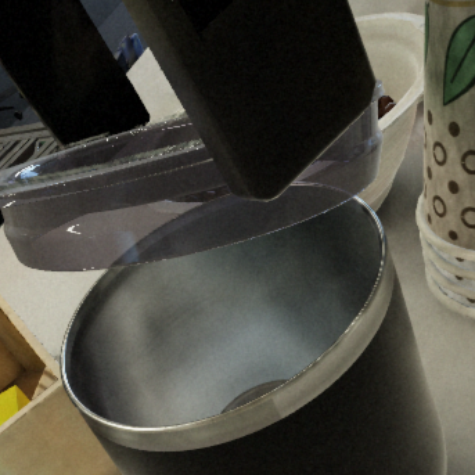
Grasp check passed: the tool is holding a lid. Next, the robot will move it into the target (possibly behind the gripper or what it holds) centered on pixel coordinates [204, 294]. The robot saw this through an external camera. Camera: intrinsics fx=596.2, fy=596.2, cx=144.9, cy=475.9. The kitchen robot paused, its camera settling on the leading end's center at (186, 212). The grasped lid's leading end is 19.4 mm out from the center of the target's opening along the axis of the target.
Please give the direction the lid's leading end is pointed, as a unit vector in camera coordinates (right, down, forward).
[0.22, 0.81, 0.54]
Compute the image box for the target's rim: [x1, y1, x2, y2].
[64, 185, 378, 425]
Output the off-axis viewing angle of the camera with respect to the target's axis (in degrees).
56.4
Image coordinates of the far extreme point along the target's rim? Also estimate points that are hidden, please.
(172, 222)
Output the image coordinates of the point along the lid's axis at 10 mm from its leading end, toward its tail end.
(177, 158)
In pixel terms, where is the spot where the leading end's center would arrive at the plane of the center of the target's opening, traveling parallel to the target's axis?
(219, 285)
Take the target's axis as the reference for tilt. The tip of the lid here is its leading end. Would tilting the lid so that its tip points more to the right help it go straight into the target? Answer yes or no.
yes
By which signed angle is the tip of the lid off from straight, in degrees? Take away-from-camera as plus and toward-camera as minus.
-15.7°
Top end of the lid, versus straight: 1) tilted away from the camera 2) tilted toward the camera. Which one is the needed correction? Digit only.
2
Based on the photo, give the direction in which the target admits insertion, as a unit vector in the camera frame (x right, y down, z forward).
[0.44, 0.55, 0.71]
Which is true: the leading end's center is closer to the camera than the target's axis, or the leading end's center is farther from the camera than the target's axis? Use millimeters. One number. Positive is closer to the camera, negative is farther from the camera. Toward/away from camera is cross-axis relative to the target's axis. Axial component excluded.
-0.6
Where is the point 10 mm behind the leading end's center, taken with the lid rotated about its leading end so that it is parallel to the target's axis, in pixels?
(166, 167)
